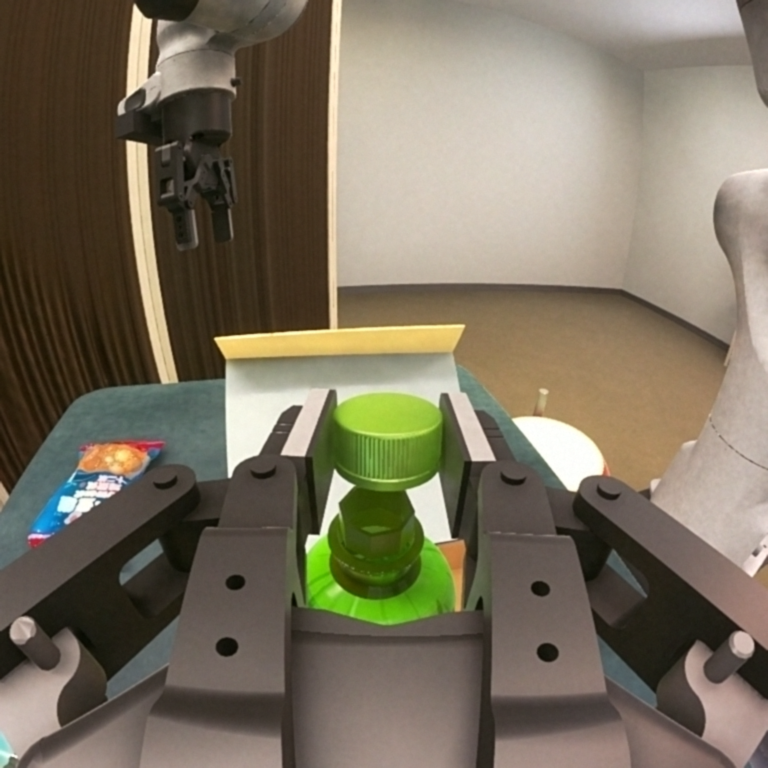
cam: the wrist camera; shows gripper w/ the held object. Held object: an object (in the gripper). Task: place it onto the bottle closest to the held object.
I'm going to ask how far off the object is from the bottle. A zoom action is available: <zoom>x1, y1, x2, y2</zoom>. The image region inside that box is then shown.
<zoom>280, 340, 510, 570</zoom>
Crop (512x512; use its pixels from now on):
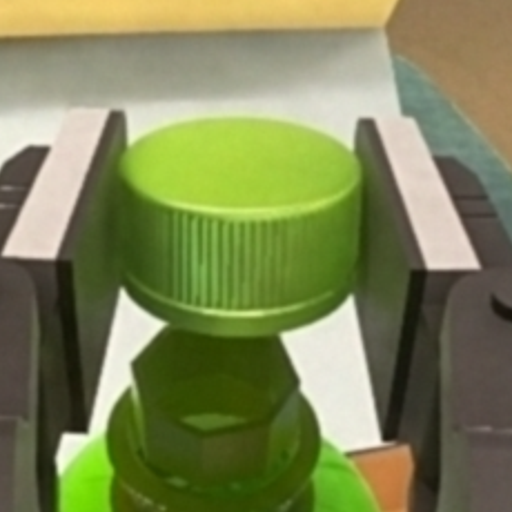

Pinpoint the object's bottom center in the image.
(237, 269)

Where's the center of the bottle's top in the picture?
(215, 372)

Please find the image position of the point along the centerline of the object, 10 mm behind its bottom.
(239, 199)

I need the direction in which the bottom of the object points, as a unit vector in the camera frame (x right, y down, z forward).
[-0.02, 0.94, 0.33]

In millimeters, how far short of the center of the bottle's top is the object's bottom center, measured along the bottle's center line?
21 mm

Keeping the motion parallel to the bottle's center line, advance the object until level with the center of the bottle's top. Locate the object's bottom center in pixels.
(233, 381)

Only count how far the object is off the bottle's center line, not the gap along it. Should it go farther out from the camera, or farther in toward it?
Farther out from the camera, 2 mm.

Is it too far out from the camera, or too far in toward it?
Too far in toward the camera, 2 mm.

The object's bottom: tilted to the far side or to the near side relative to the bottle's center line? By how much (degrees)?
10° to the near side

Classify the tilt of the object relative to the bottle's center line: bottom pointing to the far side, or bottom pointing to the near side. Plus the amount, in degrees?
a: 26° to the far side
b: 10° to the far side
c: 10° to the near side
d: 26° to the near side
c
